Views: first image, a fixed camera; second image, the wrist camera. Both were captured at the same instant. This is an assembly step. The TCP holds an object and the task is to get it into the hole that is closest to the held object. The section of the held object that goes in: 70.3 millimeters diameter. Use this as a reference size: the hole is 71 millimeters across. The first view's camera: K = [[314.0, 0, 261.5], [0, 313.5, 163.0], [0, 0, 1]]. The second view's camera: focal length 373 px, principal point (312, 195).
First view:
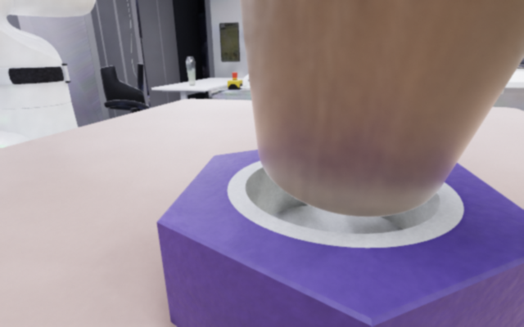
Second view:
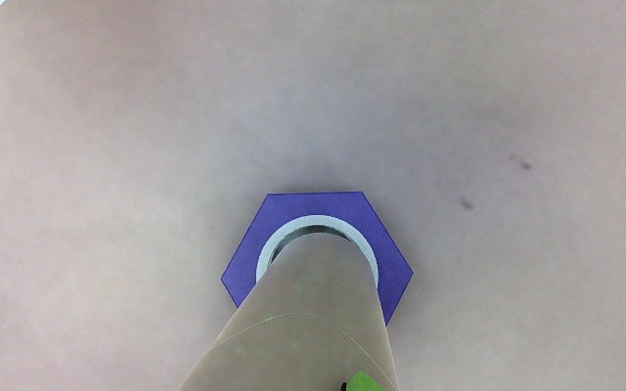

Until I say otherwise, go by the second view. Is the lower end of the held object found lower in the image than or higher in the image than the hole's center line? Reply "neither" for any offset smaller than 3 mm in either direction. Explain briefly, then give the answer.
Leading end at (322, 279), hole at (317, 276)
Gap along the axis ≈ 13.4 mm
Pushed straight in, it lands at (321, 276)
Its miss has a component of 0.9 px toward the bottom of the picture
Scale that way ≈ 1.46 px/mm
Offset = 0.9 / 1.46 = 0.6 mm
Final answer: neither

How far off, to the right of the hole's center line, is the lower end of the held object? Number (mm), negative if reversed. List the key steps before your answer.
Leading end at (322, 279), hole at (317, 276)
Gap along the axis ≈ 13.4 mm
Pushed straight in, it lands at (321, 276)
Its miss has a component of 4.4 px to the right
Scale that way ≈ 1.44 px/mm
Offset = 4.4 / 1.44 = 3.1 mm
Final answer: 3.1

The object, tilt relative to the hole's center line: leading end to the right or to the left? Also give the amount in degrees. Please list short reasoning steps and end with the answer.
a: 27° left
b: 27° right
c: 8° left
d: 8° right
Leading end at (322, 279)
50 mm back along its center line: (313, 323)
If it were straight, that would be at (326, 291)
The difference has a component of 12.9 px to the left
At about 1.9 px/mm, that's 12.9 / 1.9 = 6.8 mm
Its tail end leans asin(6.8 / 50) = 8° that way, so its leading end points to the right
Final answer: d

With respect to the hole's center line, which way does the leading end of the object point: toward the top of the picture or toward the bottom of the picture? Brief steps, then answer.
Leading end at (322, 279)
50 mm back along its center line: (313, 323)
If it were straight, that would be at (326, 291)
The difference has a component of 32.9 px toward the bottom of the picture
At about 1.94 px/mm, that's 32.9 / 1.94 = 17.0 mm
Its tail end leans asin(17.0 / 50) = 20° that way, so its leading end points toward the top of the picture
Final answer: Up
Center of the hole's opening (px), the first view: (336, 184)
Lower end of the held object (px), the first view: (346, 151)
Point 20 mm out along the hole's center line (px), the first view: (340, 134)
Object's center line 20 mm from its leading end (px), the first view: (356, 104)
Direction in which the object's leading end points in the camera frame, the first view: [0.02, 0.76, 0.65]
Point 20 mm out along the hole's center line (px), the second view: (318, 279)
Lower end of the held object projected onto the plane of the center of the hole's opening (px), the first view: (344, 183)

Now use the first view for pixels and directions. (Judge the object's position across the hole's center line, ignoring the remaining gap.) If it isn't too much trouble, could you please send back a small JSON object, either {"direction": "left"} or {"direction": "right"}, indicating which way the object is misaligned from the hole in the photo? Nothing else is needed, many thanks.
{"direction": "right"}

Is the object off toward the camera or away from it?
away

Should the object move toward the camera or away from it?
toward
